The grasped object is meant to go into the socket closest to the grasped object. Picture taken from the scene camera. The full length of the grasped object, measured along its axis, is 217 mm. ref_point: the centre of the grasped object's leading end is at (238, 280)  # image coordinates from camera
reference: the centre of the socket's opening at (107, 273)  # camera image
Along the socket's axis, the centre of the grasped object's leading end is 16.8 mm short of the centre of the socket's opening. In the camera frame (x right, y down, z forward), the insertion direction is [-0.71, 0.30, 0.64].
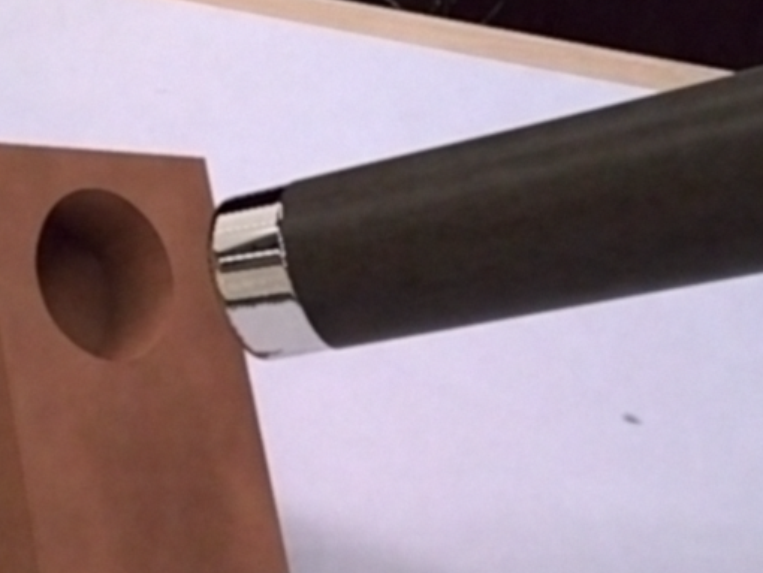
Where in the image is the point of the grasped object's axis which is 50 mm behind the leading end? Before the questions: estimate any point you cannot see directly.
(700, 168)

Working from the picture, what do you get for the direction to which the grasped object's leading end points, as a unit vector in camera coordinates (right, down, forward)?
[-0.91, 0.24, 0.35]

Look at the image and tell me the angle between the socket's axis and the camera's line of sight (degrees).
43°

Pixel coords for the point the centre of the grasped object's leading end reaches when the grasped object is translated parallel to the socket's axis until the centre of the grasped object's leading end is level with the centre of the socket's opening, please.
(139, 317)

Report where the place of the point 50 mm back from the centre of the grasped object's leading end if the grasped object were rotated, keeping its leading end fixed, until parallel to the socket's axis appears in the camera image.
(642, 129)

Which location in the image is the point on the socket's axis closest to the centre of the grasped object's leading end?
(205, 232)

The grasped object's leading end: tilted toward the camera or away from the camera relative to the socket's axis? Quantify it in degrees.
toward, 19°

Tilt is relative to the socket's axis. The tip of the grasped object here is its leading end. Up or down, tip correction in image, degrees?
Down 7°

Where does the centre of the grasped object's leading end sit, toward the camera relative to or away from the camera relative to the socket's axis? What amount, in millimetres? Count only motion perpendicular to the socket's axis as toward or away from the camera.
away, 2.2 mm

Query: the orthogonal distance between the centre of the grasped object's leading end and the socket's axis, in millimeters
6.6 mm
